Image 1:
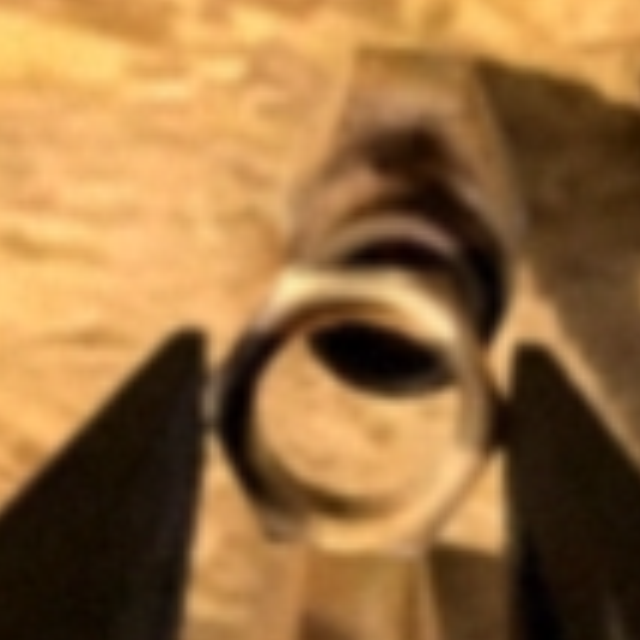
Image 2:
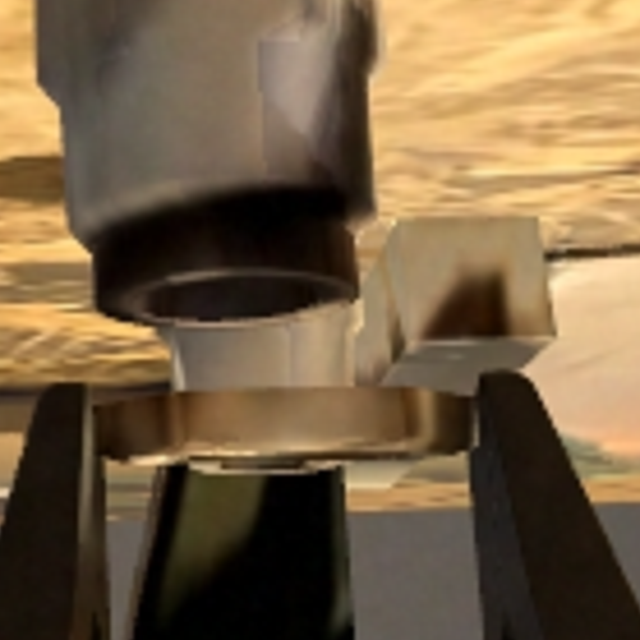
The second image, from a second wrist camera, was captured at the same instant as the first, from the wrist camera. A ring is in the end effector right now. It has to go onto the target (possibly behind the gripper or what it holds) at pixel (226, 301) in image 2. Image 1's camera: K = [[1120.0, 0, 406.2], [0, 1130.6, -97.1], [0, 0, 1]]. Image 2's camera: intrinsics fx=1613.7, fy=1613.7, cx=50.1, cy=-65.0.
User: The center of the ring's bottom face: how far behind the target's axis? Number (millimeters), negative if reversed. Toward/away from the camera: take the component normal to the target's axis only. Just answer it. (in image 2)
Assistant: -5
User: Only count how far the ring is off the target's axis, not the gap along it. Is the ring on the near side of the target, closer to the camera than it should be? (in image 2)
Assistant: Yes
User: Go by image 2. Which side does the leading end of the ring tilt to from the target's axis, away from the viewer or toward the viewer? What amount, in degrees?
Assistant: 5° toward
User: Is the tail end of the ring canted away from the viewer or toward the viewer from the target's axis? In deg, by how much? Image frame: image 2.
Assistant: 5° away
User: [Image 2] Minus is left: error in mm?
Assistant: 4 mm
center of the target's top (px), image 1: (399, 304)
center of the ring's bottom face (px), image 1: (358, 398)
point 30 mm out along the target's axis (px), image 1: (394, 519)
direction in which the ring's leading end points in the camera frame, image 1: [-0.01, -0.09, 1.00]
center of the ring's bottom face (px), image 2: (281, 402)
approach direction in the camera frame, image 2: [-0.02, -0.90, 0.44]
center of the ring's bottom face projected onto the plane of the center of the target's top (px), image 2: (271, 285)
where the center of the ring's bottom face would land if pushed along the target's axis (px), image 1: (362, 345)
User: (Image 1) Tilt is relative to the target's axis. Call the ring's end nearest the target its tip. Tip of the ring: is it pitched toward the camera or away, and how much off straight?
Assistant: Away, 5°
